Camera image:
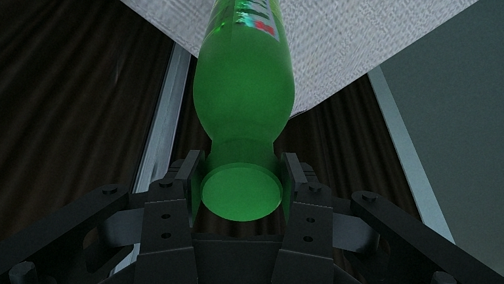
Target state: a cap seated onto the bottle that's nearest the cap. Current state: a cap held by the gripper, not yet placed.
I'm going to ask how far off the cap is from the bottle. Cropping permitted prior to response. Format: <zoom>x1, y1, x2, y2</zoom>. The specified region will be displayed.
<zoom>190, 120, 300, 230</zoom>
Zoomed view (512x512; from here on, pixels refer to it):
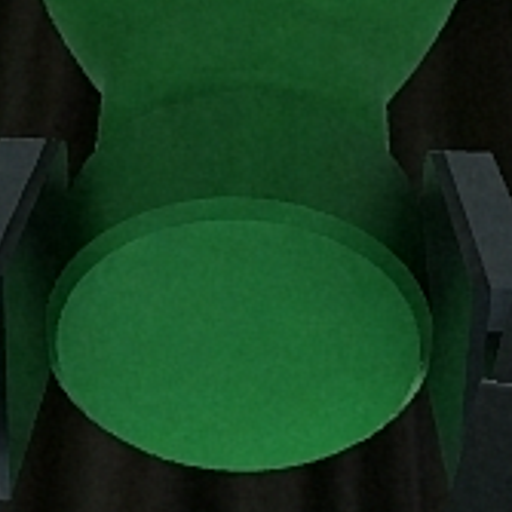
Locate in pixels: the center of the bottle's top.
(242, 180)
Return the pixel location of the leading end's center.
(243, 237)
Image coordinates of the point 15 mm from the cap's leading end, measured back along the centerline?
(239, 336)
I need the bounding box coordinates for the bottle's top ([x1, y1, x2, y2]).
[98, 87, 385, 260]
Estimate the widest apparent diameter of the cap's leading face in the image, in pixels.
359 px
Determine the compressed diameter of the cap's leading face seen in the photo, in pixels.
265 px
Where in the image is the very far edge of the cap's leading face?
(239, 360)
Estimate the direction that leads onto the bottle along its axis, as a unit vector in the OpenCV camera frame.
[0.00, -0.77, 0.64]
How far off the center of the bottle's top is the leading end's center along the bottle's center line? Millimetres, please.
8.0 mm
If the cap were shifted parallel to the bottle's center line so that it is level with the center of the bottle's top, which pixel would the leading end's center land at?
(245, 180)
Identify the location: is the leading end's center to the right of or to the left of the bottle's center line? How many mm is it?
right, 0.4 mm
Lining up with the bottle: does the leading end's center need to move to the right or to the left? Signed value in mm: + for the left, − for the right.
0.4
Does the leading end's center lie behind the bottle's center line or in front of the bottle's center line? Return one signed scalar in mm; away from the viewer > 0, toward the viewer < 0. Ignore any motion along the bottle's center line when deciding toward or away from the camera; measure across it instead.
0.0
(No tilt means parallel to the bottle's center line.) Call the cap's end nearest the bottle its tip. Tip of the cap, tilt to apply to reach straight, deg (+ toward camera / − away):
13°
